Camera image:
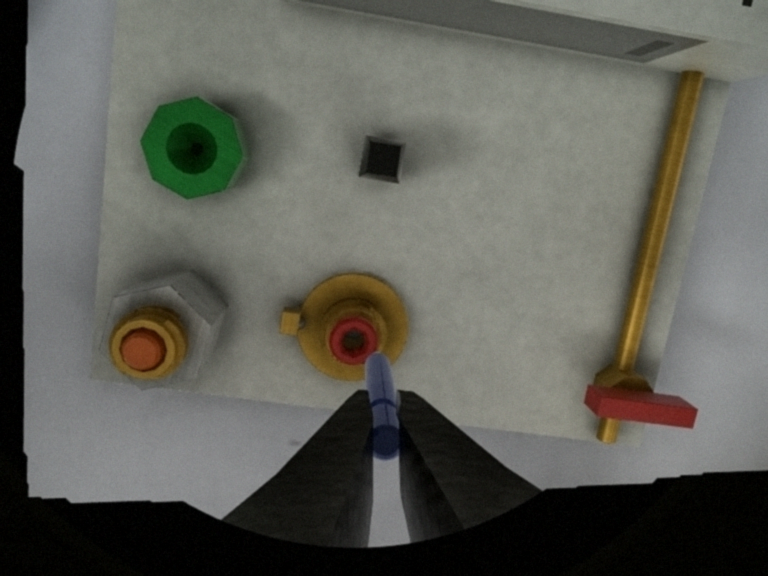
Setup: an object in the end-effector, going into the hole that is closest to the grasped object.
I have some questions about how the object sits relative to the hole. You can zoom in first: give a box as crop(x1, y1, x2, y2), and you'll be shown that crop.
crop(320, 290, 440, 410)
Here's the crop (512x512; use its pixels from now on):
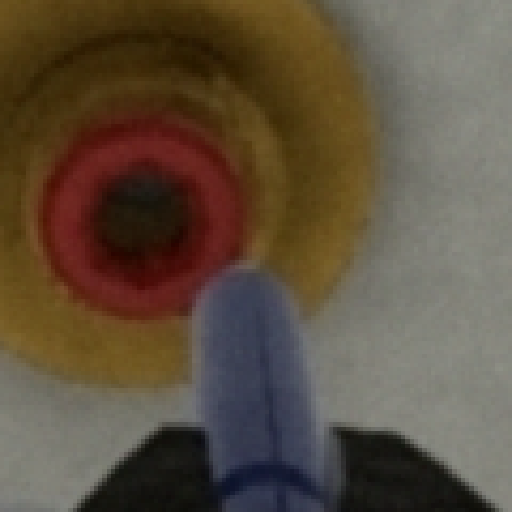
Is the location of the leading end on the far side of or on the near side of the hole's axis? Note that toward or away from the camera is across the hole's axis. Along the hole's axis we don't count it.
Near side
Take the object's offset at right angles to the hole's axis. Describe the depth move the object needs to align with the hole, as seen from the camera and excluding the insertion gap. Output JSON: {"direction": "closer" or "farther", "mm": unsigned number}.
{"direction": "farther", "mm": 2.0}
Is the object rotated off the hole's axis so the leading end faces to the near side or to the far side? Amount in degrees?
5° to the far side
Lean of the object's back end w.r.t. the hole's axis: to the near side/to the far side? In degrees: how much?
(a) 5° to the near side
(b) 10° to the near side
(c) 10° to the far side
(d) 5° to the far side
a
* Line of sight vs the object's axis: 13°
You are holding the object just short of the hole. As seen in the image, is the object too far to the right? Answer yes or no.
Yes
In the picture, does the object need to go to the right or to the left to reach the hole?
It needs to go to the left.
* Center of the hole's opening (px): (143, 224)
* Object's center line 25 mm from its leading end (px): (251, 371)
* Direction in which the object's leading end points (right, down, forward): [-0.04, -0.12, 0.99]
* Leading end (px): (242, 285)
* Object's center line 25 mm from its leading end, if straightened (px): (261, 399)
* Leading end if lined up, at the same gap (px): (148, 320)
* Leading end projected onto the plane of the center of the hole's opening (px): (227, 193)
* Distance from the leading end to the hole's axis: 7.6 mm
